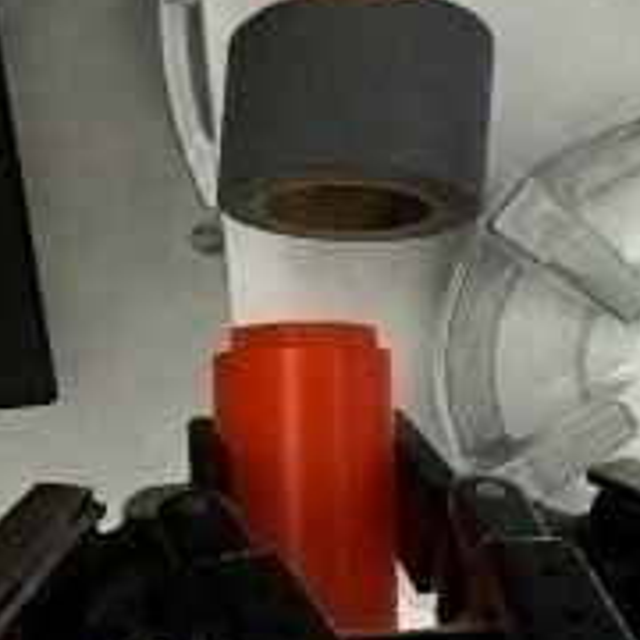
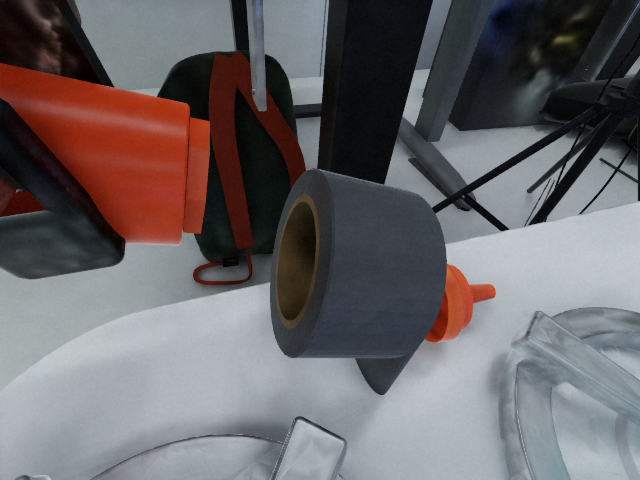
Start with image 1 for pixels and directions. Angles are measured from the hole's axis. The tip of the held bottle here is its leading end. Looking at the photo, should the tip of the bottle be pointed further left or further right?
It should be pointed further right.
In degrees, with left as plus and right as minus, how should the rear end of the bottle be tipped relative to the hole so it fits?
+4°
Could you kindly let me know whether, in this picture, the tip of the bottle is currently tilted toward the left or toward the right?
The tip is tilted toward the left.
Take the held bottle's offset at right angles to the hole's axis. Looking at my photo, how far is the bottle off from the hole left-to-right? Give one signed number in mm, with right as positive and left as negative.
-7.5 mm
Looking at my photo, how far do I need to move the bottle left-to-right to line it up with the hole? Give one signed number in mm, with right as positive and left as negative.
+7.5 mm
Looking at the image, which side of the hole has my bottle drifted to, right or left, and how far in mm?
Left, 7.5 mm
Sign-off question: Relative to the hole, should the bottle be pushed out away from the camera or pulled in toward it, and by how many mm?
Out away from the camera, 17.9 mm
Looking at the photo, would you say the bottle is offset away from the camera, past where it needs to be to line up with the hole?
No
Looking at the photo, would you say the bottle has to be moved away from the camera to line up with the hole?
Yes
